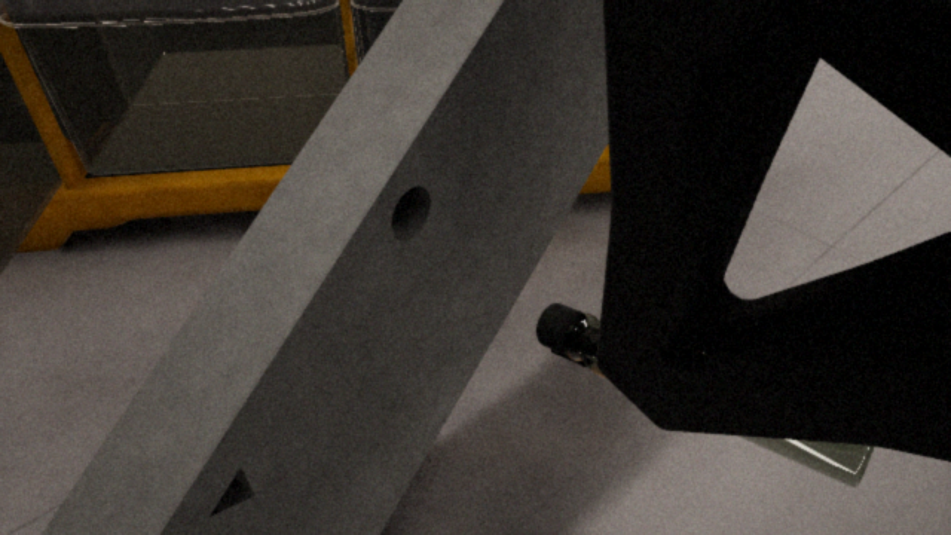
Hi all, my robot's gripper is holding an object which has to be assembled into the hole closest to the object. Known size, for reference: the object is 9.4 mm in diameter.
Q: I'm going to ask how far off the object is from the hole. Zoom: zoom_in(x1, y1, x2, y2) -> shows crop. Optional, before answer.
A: zoom_in(300, 120, 650, 470)
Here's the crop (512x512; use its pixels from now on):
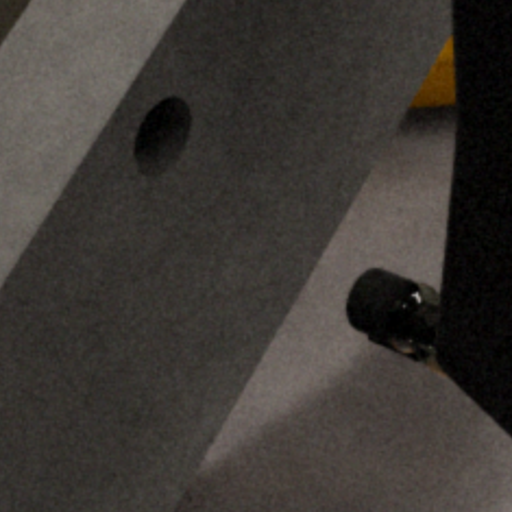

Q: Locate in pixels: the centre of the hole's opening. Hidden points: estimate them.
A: (163, 137)

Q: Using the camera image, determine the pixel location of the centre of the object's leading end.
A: (362, 296)

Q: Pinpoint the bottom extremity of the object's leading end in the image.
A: (350, 327)

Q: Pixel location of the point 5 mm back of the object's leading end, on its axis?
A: (398, 311)

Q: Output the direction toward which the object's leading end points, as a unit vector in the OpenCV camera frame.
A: [-0.75, -0.29, 0.59]

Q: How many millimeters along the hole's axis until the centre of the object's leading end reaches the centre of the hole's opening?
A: 31.9 mm

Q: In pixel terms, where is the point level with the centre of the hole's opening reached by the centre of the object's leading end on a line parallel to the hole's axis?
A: (161, 195)

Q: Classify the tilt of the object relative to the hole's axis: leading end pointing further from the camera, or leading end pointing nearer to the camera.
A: Further

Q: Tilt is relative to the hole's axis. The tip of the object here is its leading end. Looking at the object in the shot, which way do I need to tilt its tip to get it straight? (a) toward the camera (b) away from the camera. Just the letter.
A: a

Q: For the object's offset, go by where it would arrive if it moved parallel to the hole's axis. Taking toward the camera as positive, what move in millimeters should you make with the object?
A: 5.5 mm

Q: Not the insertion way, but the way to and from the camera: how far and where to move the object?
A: 5.5 mm closer to the camera

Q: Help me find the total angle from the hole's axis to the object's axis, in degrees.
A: 9.4
